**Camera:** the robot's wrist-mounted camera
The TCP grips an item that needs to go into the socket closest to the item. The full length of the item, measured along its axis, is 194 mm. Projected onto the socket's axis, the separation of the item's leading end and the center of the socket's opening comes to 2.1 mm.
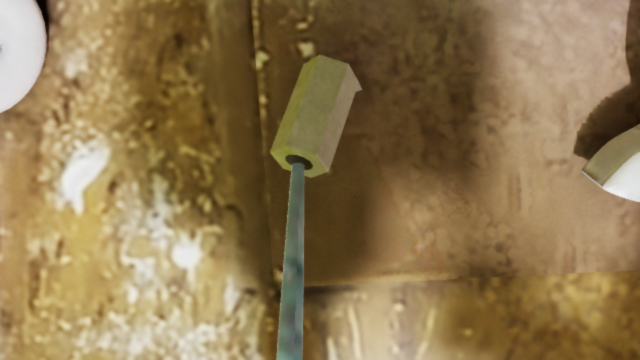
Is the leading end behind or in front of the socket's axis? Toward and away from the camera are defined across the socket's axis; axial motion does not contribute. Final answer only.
in front
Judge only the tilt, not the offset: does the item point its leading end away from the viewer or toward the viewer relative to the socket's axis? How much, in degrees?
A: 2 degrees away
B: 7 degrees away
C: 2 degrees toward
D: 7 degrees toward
B
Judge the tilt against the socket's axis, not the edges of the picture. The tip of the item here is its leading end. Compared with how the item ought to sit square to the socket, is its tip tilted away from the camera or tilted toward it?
Away from the camera
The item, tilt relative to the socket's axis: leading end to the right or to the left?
left
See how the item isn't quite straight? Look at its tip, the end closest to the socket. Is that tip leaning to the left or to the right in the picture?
Left
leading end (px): (298, 165)
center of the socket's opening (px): (299, 162)
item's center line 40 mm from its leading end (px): (291, 306)
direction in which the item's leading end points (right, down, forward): [0.02, -0.87, 0.49]
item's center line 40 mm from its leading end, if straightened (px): (248, 302)
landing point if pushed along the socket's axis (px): (300, 159)
